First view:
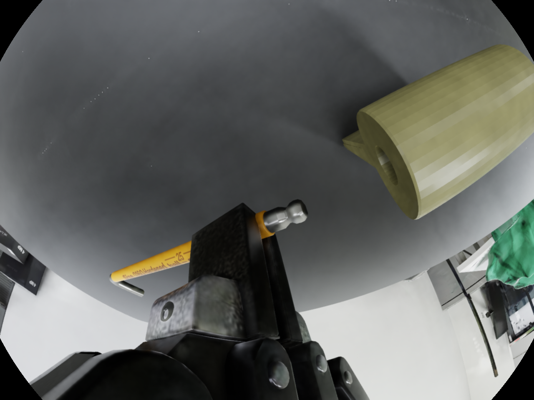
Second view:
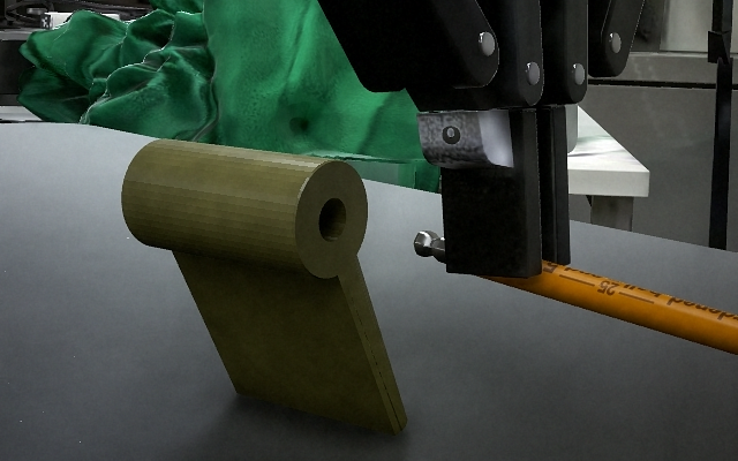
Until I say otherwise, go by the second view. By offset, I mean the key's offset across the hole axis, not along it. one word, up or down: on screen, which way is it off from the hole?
down
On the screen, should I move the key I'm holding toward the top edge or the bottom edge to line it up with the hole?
top
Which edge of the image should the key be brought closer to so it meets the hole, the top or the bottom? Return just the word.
top
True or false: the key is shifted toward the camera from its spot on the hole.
False
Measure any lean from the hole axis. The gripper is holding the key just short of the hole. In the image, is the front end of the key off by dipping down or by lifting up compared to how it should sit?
up
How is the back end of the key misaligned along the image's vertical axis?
Tilted down
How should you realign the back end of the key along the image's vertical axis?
Tilt it up
